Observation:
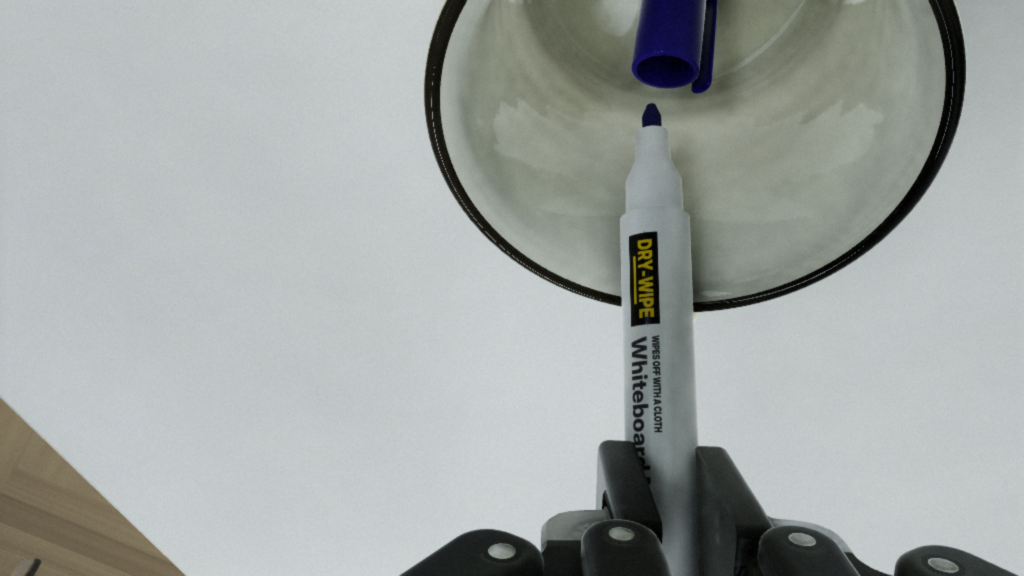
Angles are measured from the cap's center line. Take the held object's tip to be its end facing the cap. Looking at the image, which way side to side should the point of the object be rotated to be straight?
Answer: Right
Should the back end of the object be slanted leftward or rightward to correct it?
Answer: It should be slanted leftward.
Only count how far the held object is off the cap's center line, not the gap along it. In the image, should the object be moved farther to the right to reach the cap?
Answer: Yes
